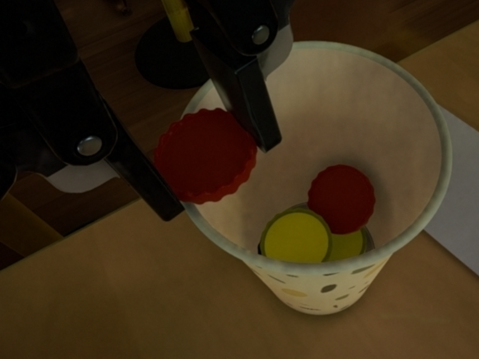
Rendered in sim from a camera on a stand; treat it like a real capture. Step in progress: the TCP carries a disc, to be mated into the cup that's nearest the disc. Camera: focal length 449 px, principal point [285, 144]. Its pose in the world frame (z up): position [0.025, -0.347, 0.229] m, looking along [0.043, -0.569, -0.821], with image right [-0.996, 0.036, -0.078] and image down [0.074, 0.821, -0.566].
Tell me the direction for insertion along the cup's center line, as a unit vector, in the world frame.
[0.00, 0.00, -1.00]
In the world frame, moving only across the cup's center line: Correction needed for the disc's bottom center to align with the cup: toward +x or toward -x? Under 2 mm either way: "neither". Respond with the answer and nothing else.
-x
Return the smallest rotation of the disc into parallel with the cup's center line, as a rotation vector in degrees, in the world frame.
[1, -5, 0]
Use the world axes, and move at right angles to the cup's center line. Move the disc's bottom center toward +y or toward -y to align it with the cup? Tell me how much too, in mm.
7.0 mm -y
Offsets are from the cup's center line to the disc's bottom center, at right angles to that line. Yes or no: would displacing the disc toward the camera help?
No
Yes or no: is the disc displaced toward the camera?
Yes
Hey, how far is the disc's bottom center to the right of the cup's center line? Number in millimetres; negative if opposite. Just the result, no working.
-32.2
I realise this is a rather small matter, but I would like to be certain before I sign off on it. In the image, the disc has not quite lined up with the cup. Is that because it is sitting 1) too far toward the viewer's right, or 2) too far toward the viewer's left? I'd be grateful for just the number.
2
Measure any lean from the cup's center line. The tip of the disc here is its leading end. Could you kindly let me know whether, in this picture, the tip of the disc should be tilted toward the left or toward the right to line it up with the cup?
The tip should be tilted toward the left.
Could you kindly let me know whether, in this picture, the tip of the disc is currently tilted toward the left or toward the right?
The tip is tilted toward the right.
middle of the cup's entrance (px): [308, 136]
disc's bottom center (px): [208, 159]
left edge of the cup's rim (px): [179, 165]
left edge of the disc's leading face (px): [159, 172]
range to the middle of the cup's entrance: 14.3 cm
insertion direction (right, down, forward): [0.08, 0.57, 0.82]
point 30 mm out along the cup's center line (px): [304, 70]
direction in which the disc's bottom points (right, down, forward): [0.16, 0.55, 0.82]
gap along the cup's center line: 1.4 mm
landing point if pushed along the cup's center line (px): [209, 161]
